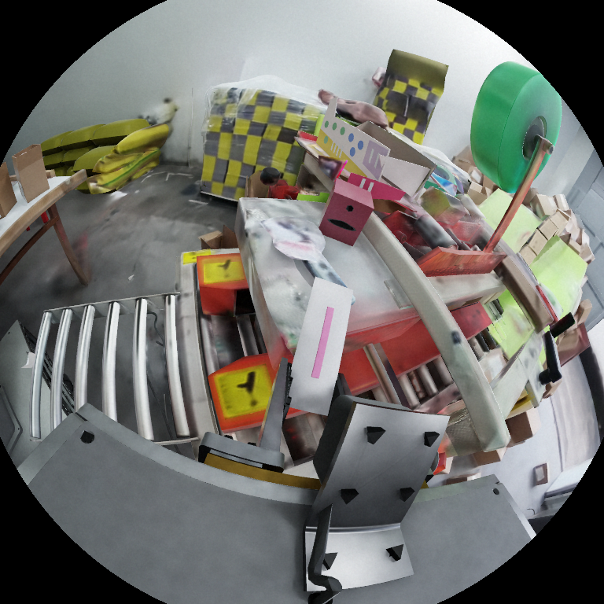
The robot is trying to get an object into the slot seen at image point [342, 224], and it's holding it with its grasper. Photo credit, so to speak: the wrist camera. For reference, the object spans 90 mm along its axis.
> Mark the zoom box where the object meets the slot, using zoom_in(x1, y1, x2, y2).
zoom_in(160, 190, 470, 500)
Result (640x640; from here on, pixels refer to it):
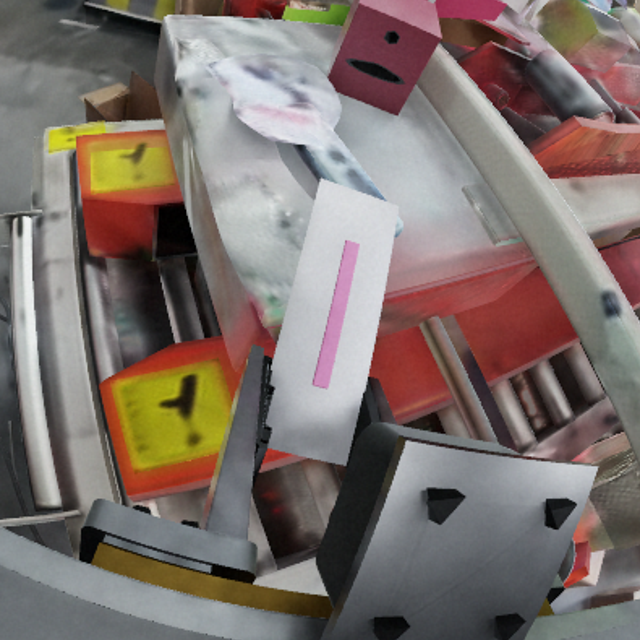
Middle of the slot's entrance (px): (375, 70)
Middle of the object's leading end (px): (360, 192)
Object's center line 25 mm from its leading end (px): (347, 256)
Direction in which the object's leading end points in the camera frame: [0.24, -0.87, 0.43]
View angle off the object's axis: 58°
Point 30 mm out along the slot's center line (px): (373, 99)
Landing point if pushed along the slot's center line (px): (375, 47)
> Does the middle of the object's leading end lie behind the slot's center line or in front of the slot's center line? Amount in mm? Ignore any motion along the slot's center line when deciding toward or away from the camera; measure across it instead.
14.6 mm in front
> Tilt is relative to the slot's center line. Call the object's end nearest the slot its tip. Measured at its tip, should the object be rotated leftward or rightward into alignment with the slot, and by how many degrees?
Leftward, 4°
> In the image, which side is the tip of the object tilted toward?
Right
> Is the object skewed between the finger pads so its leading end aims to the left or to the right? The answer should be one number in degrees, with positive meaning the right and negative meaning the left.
0
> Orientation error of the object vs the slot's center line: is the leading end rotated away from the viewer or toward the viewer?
Toward
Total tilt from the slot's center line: 15°
